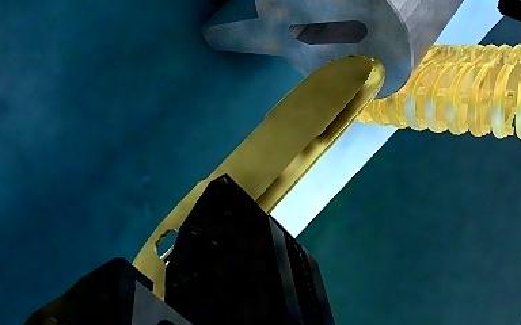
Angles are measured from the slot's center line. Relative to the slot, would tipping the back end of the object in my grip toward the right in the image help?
Yes
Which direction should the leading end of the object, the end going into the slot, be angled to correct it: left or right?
left
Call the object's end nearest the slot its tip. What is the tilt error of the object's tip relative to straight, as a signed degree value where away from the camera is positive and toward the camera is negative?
-11°
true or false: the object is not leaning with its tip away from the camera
true
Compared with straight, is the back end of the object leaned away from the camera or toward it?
Away from the camera
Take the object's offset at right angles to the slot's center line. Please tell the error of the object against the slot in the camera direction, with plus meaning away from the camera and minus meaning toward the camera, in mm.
-6.1 mm
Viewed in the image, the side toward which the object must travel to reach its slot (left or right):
Left
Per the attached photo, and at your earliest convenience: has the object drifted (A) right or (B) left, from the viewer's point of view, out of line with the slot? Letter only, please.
A
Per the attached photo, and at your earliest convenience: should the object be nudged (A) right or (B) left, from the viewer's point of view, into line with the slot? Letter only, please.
B
